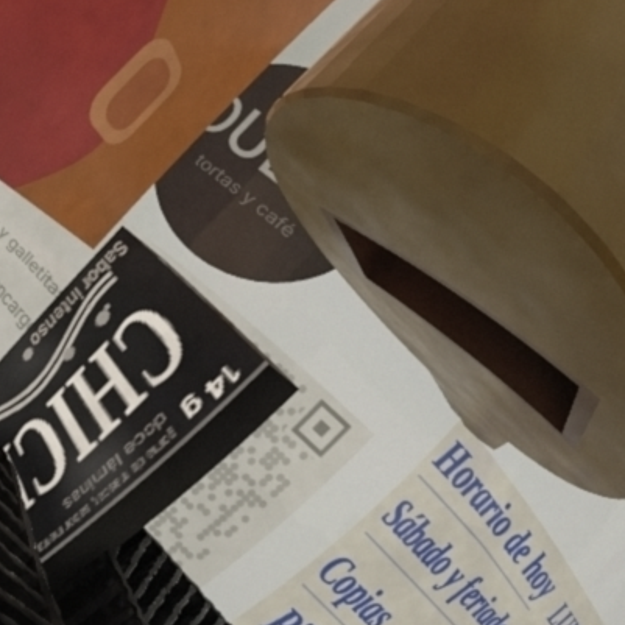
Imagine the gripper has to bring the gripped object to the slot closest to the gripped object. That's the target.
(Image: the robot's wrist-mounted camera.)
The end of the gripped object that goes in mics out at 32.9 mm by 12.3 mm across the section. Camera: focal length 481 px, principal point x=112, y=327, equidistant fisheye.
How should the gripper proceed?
Twist the gripped object 11.1° anticlockwise, as seen from its rear end. Move the gripped object 23.3 mm toward the bottom of the picture and 14.1 mm toward the viewer. Then guide it straight in.
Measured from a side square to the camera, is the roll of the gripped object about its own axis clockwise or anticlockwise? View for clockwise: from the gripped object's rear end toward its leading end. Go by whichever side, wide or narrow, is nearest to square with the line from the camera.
anticlockwise
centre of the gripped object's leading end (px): x=209, y=296
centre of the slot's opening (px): x=451, y=317
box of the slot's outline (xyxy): [333, 217, 579, 434]
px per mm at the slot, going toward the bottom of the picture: 8.9
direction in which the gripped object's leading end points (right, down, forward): [0.68, -0.71, -0.18]
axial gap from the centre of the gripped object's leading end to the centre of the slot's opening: 17.4 mm
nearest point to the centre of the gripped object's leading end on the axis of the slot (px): x=342, y=435
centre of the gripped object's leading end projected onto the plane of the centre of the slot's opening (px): x=294, y=207
